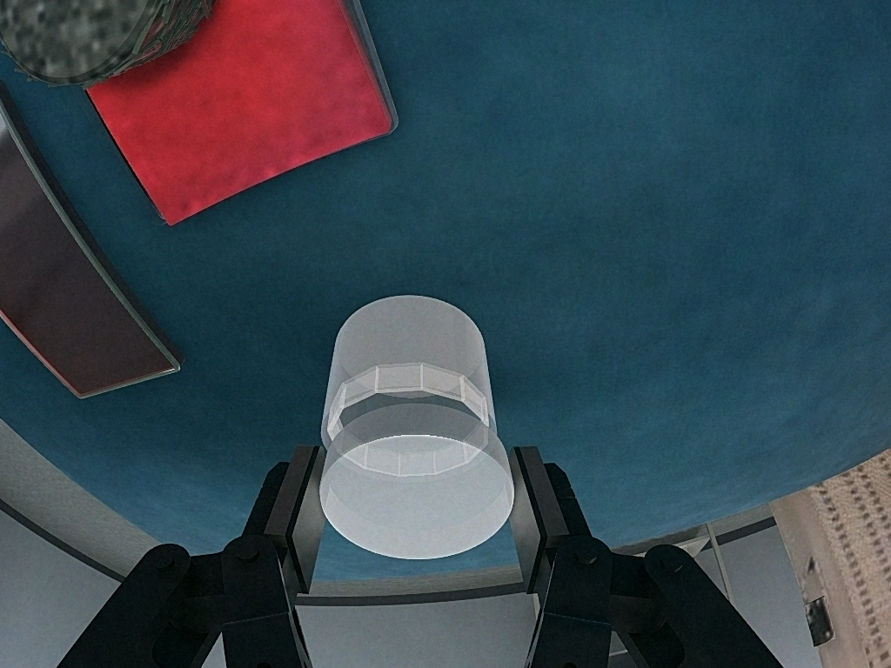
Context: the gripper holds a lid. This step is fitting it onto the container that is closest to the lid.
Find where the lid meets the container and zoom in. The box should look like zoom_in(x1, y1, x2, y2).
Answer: zoom_in(250, 230, 590, 570)
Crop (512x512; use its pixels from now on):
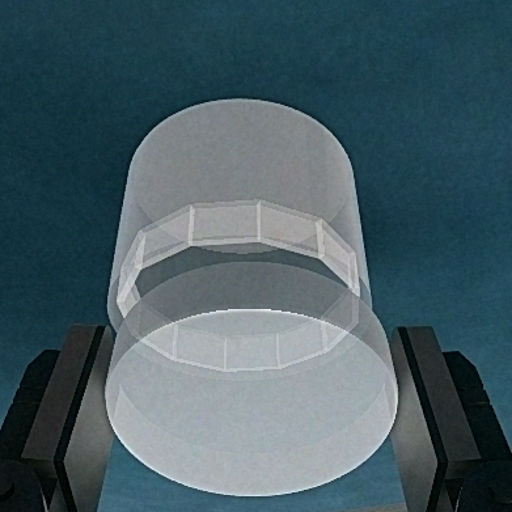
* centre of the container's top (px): [239, 313]
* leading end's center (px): [251, 371]
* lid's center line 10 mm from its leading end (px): [251, 409]
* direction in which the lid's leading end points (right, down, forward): [-0.05, -0.47, 0.88]
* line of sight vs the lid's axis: 46°
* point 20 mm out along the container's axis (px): [238, 406]
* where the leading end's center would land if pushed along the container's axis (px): [251, 332]
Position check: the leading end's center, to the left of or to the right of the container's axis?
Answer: right
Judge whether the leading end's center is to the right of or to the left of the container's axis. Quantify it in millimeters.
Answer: right, 2 mm
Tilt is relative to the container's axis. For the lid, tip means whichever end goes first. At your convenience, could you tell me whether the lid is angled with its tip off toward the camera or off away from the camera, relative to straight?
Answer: Away
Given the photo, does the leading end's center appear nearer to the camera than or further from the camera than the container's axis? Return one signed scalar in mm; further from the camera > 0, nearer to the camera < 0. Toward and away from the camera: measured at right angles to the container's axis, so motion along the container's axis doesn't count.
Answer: 7
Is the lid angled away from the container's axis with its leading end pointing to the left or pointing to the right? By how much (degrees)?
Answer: right, 1°
